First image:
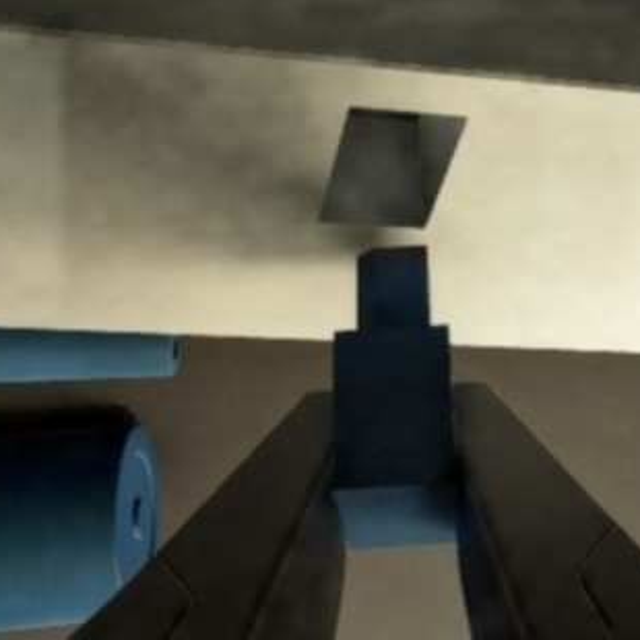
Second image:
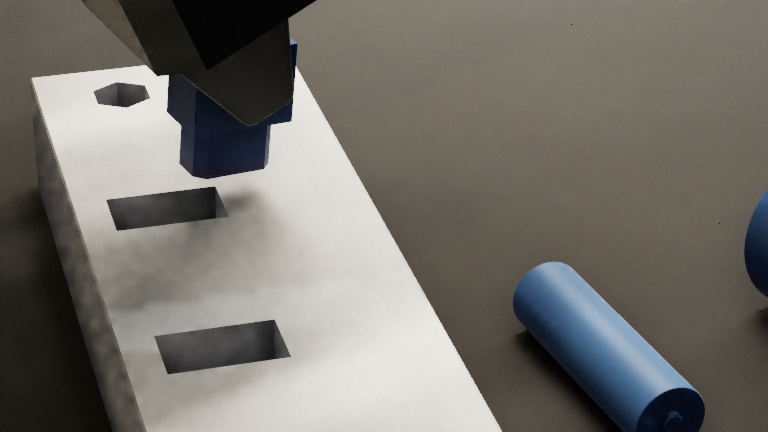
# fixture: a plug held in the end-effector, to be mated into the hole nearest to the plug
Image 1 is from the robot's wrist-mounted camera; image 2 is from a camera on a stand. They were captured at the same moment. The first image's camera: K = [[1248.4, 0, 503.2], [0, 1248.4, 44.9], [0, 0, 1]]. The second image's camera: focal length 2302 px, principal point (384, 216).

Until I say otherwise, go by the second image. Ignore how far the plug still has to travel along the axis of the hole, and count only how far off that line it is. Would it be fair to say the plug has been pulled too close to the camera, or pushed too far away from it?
pushed

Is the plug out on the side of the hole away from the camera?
Yes

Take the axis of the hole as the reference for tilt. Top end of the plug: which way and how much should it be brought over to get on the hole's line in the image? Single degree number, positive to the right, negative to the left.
-5°

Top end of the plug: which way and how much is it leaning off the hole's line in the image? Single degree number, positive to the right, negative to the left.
5°

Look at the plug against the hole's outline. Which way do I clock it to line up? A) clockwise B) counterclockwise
A

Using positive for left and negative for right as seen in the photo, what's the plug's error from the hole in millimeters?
-11.7 mm
